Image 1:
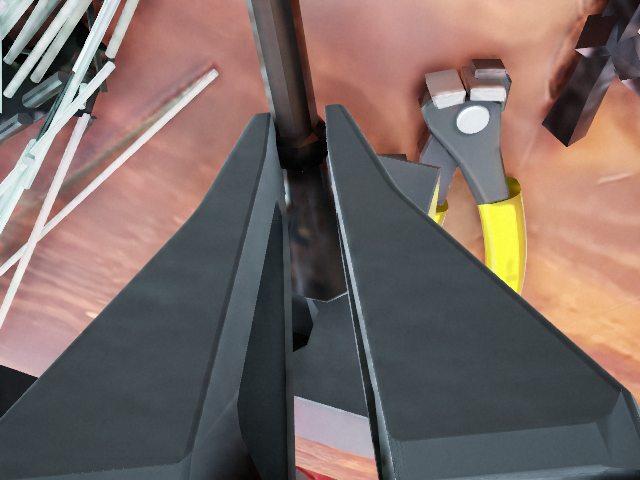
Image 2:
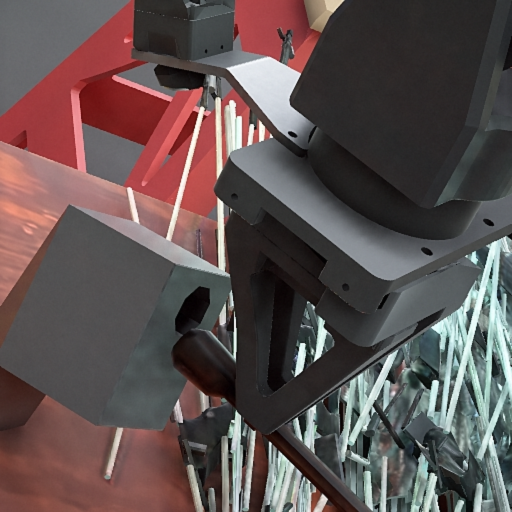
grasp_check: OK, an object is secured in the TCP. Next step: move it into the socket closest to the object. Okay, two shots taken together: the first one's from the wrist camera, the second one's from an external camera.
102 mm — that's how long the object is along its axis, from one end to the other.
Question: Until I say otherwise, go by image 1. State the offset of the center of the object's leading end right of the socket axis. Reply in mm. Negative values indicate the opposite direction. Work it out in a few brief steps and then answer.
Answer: Leading end at (325, 279), socket at (270, 316)
Gap along the axis ≈ 7.2 mm
Pushed straight in, it lands at (328, 292)
Its miss has a component of 61.8 px right
Scale that way ≈ 4.56 px/mm
Offset = 61.8 / 4.56 = 13.6 mm
Answer: 13.6

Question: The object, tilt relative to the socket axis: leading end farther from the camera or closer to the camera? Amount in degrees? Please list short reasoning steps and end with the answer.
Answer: Leading end at (325, 279)
50 mm back along its center line: (287, 79)
If it were straight, that would be at (301, 148)
The difference has a component of 78.9 px farther from the camera
At about 5.25 px/mm, that's 78.9 / 5.25 = 15.0 mm
Its tail end leans asin(15.0 / 50) = 17° that way, so its leading end points closer to the camera
Answer: 17 degrees closer

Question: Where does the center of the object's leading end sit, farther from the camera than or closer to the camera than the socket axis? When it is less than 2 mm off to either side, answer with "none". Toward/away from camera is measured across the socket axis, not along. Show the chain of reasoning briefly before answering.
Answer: Image 1: leading end at (325, 279), socket at (270, 316)
Image 2: leading end at (183, 340), socket at (192, 311)
Let g be the gap along the axis, d the offset away from image 1's camera, and s the offset to the right in image 1
s ≈ 13.6 mm
In image 1 it looks 2.6 mm out along the axis: 0.37 g + 0.92 d - 0.11 s = 2.6
In image 2 it looks 2.4 mm out along the axis: 0.89 g + 0.3 d - 0.33 s = 2.4
Solving: g = 7.2 mm, d = 1.5 mm
Answer: none
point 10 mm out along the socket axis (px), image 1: (264, 299)
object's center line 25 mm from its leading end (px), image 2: (233, 390)
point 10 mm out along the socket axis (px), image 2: (214, 324)
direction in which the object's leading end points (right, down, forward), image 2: [-0.70, -0.67, 0.27]
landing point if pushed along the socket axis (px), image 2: (167, 331)

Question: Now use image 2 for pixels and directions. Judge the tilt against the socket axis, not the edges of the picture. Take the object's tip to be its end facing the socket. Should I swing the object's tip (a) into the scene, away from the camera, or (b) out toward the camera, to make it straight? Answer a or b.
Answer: a

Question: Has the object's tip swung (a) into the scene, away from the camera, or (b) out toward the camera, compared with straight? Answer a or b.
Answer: b
